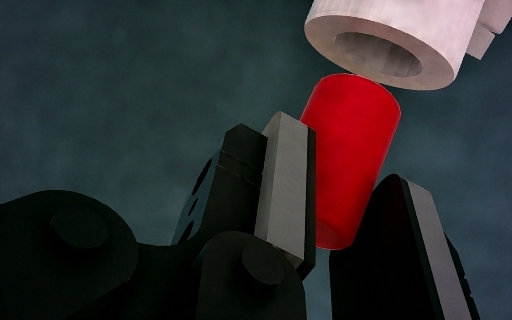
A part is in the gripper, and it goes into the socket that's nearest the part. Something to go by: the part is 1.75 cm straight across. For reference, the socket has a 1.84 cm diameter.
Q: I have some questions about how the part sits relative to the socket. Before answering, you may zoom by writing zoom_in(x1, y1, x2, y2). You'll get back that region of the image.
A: zoom_in(210, 0, 510, 300)
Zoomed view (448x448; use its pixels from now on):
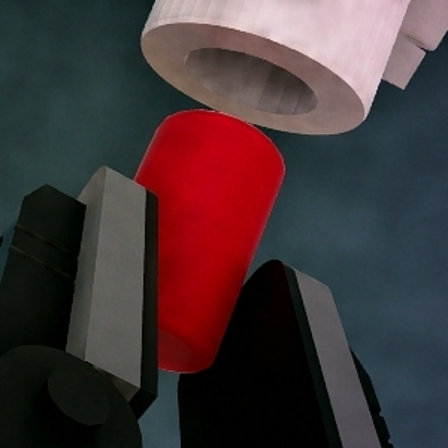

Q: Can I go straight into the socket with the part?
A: No. Tilt the part's rear end 15° away from the camera, pivoting on its leading end. Then guide it straight in.

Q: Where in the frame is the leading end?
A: [222, 148]

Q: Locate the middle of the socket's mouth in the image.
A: [249, 83]

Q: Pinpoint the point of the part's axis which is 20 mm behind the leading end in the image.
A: [168, 277]

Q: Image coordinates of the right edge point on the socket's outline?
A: [316, 107]

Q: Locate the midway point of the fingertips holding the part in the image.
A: [169, 316]

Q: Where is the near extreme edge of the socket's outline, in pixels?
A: [259, 57]

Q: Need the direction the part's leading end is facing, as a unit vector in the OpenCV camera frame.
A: [0.40, -0.83, 0.39]

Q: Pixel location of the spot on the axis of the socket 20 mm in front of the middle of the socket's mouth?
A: [195, 221]

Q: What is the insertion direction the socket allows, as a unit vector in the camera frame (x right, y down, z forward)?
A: [0.38, -0.92, 0.13]

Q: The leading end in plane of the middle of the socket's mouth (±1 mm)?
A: No

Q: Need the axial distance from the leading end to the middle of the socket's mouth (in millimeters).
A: 10 mm

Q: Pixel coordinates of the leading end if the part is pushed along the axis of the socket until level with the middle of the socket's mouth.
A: [247, 82]
